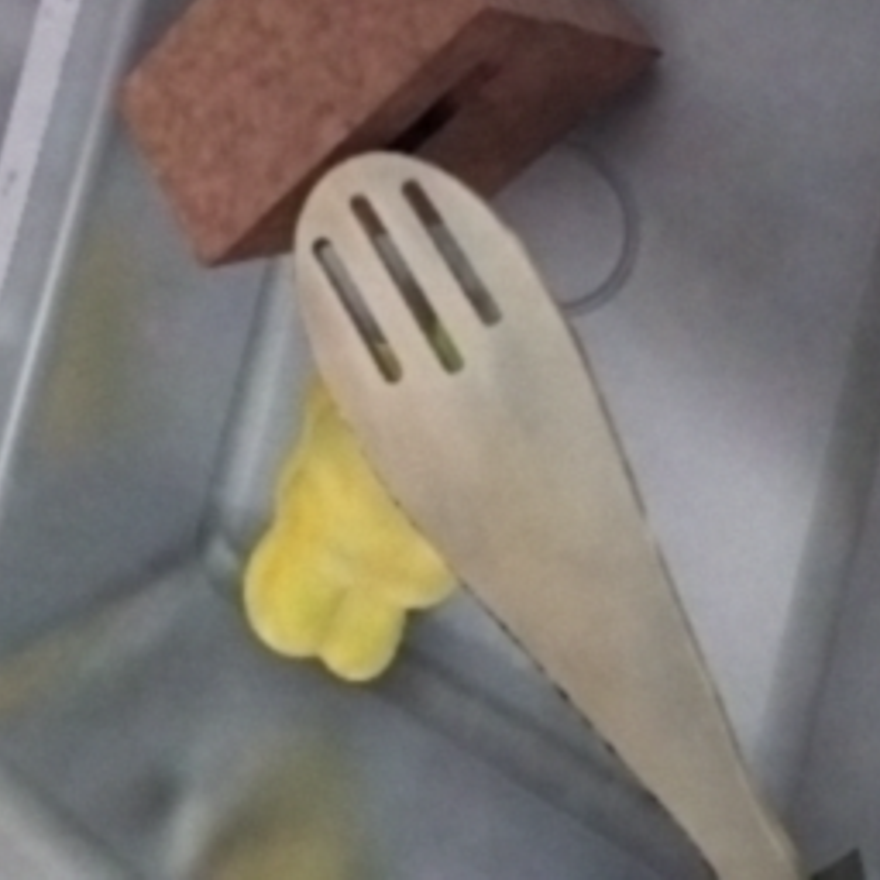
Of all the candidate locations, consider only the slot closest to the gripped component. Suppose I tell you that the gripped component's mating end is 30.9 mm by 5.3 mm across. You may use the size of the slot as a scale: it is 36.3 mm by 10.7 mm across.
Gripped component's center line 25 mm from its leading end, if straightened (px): [429, 319]
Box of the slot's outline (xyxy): [326, 61, 503, 203]

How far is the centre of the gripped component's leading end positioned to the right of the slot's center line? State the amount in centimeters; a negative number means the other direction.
-1.26

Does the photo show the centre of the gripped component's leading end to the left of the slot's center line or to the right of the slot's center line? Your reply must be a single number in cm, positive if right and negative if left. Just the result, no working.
-1.26
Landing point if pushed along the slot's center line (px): [330, 155]

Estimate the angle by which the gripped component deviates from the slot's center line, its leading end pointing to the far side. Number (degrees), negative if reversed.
-0.8

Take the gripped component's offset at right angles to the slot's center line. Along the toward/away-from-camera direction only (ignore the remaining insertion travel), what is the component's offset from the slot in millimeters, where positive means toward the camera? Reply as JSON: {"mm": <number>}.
{"mm": 13.6}

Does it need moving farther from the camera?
Yes.
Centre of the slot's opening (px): [415, 135]

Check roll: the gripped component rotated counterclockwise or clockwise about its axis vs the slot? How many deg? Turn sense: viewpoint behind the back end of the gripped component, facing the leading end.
19.9 degrees clockwise

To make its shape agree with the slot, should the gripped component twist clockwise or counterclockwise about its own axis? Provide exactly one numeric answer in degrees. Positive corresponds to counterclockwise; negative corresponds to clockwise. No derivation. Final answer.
+19.9
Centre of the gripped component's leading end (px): [337, 167]
